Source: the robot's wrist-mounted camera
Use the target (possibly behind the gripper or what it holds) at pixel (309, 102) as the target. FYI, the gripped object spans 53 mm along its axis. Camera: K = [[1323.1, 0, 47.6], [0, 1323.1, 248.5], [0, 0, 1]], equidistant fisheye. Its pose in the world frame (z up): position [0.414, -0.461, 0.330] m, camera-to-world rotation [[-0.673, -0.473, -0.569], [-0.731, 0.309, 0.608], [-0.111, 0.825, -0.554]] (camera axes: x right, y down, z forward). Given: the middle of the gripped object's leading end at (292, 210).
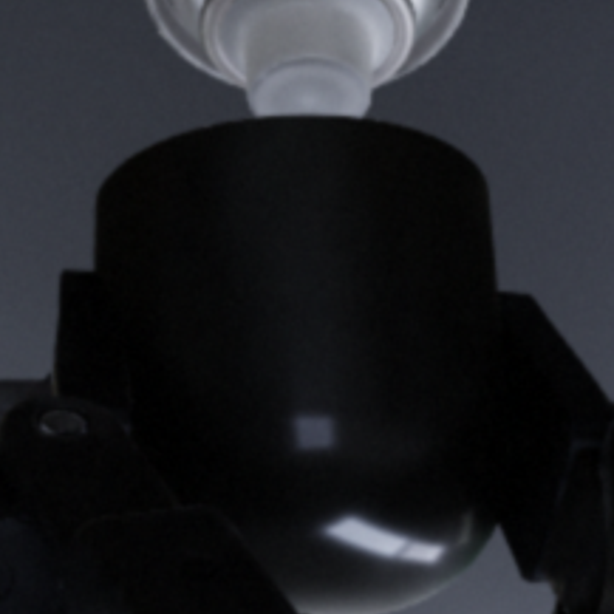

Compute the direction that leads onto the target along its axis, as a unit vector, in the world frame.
[0.00, 0.00, -1.00]
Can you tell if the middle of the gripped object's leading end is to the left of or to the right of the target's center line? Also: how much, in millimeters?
2.4 mm left
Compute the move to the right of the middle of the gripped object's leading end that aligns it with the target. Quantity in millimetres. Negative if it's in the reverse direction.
2.4
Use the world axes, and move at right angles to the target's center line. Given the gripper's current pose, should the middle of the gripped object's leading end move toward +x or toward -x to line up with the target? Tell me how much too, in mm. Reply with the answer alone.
2.5 mm -x
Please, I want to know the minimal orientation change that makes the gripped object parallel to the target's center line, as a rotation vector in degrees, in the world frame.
[4, 10, 0]
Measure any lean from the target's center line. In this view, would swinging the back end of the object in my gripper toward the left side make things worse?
No
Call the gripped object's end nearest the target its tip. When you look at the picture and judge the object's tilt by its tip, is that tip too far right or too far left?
The tip is too far left.
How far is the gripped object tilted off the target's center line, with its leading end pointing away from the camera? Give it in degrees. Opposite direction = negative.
-11
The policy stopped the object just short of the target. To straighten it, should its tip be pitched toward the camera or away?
Its tip should be pitched away from the camera.
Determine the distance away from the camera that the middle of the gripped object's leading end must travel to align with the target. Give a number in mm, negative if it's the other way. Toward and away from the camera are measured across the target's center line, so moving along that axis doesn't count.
1.5
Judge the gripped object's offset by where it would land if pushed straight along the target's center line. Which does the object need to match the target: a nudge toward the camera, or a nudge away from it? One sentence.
It needs a nudge away from the camera.
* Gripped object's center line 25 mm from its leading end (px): (298, 392)
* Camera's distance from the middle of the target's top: 18.9 cm
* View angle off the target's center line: 49 degrees
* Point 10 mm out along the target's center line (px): (309, 157)
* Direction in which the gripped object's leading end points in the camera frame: [0.04, -0.92, 0.40]
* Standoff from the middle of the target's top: 20.0 mm
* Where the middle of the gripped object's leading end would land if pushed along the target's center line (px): (292, 95)
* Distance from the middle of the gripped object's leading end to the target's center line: 2.8 mm
